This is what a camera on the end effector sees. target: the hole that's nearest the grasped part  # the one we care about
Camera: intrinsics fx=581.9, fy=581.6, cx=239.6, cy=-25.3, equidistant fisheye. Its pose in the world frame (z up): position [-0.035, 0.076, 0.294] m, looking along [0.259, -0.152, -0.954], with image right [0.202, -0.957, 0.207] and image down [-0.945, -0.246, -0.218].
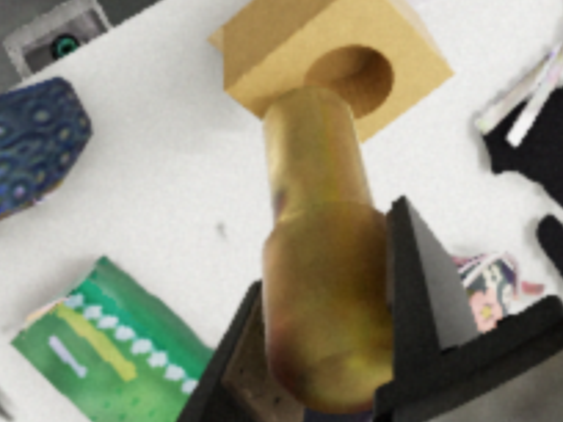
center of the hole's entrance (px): (348, 85)
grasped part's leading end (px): (307, 123)
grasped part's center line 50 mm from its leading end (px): (321, 206)
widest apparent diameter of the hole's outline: 94 px
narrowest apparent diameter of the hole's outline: 74 px
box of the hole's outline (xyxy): [301, 45, 394, 121]
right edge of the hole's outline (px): (393, 71)
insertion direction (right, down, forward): [-0.04, -0.42, 0.91]
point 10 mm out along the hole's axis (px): (354, 101)
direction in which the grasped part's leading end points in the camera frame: [0.02, -0.25, 0.97]
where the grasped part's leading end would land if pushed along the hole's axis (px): (305, 114)
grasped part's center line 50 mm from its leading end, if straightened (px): (328, 226)
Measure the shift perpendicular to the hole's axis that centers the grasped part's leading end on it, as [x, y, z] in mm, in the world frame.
[13.1, -10.8, 10.4]
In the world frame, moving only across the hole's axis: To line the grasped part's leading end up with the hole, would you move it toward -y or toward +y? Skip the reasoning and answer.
-y
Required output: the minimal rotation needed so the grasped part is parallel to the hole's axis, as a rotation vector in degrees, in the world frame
[5, -9, 4]
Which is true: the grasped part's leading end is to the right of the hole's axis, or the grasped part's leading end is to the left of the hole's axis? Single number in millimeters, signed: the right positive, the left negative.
-18.2
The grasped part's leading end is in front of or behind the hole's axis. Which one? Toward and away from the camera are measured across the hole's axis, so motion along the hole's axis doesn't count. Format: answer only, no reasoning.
behind
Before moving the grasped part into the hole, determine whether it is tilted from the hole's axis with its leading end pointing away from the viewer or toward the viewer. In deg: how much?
away, 11°
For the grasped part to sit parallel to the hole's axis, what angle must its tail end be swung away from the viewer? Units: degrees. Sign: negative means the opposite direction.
11
